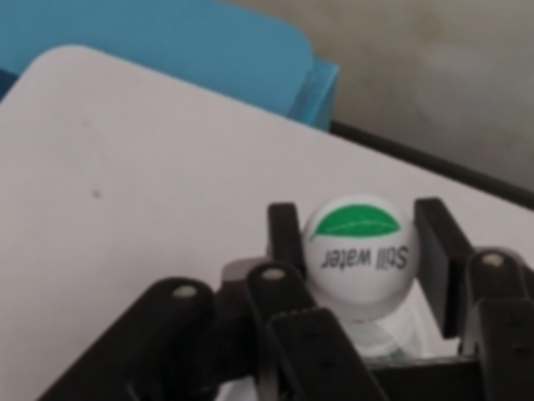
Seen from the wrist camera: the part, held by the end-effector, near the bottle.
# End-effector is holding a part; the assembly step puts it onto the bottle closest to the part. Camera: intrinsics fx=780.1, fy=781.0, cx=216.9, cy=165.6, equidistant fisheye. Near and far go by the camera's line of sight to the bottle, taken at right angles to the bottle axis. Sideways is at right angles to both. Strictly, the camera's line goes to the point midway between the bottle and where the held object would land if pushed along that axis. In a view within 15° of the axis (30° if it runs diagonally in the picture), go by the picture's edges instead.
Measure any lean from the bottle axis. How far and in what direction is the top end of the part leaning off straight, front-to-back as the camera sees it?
6° toward the camera
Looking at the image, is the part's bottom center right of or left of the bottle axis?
left
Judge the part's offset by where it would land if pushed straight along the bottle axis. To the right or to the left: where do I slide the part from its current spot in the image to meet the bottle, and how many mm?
To the right, 6.5 mm
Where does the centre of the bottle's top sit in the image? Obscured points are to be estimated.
(375, 280)
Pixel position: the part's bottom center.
(355, 267)
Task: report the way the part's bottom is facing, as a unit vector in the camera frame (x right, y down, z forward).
[0.06, 0.48, 0.88]
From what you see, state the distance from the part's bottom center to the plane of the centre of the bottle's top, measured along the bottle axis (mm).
4.2 mm
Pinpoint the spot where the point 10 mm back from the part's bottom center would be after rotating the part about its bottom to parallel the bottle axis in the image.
(360, 250)
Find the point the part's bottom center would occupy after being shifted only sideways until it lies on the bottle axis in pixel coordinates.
(377, 274)
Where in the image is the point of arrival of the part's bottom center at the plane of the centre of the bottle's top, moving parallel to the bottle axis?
(353, 274)
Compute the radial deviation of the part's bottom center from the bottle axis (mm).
6.5 mm
